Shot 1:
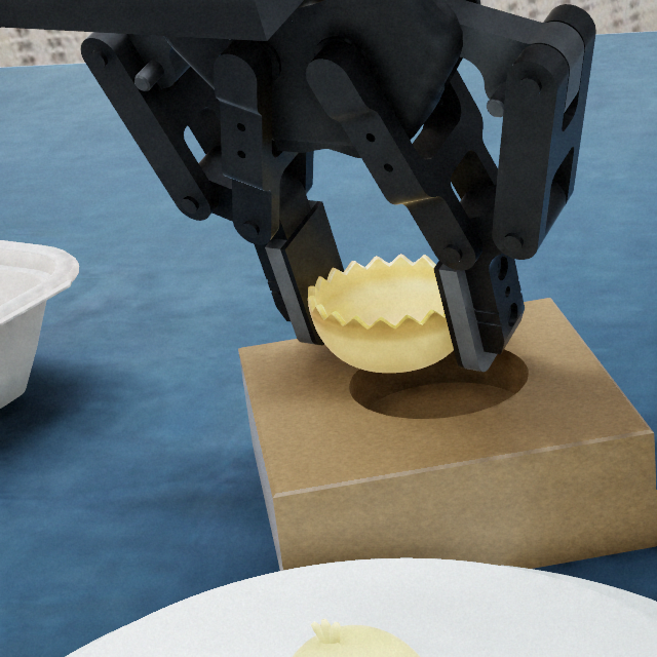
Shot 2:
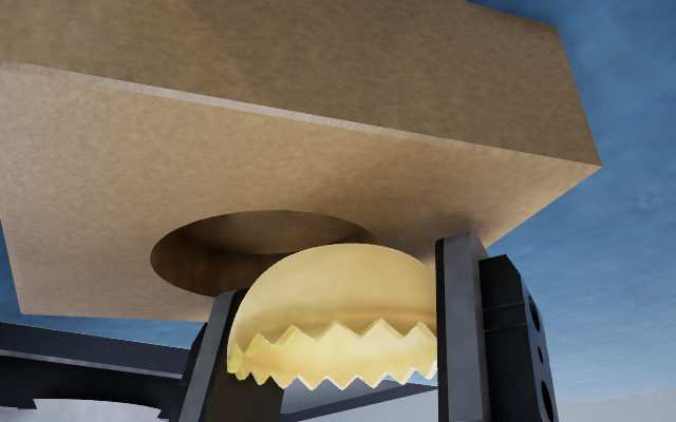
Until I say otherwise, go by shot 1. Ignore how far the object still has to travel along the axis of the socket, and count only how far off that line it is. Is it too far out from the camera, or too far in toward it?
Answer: Too far out from the camera, 12 mm.
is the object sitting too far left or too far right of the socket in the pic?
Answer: too far left
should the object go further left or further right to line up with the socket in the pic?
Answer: further right
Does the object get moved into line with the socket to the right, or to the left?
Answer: right
